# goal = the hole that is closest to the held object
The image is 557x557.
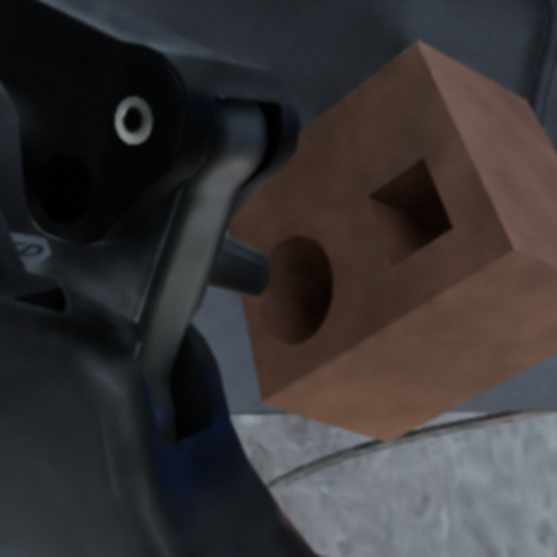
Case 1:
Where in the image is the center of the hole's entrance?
(294, 288)
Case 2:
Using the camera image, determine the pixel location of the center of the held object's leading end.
(255, 273)
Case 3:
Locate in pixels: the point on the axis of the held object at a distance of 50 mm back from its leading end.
(84, 215)
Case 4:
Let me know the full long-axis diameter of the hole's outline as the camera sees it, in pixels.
110 px
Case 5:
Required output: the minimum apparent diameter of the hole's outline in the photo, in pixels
74 px
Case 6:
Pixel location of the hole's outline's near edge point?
(331, 302)
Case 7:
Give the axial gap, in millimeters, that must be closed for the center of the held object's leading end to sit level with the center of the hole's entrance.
16.0 mm
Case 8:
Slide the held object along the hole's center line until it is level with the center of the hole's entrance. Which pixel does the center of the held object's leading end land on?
(303, 292)
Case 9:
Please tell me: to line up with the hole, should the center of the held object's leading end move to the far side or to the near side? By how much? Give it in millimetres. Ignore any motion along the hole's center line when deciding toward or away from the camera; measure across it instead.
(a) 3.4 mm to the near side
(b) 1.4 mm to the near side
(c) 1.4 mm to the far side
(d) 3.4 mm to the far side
d
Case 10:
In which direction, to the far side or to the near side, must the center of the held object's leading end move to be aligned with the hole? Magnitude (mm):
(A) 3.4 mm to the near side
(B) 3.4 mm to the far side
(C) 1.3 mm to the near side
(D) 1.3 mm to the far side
B
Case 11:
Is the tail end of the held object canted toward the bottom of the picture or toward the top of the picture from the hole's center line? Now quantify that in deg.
Down, 1°
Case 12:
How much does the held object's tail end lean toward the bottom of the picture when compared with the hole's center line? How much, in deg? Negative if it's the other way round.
1
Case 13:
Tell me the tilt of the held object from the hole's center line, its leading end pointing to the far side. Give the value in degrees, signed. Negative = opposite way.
1
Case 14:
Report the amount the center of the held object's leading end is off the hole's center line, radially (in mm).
3.4 mm
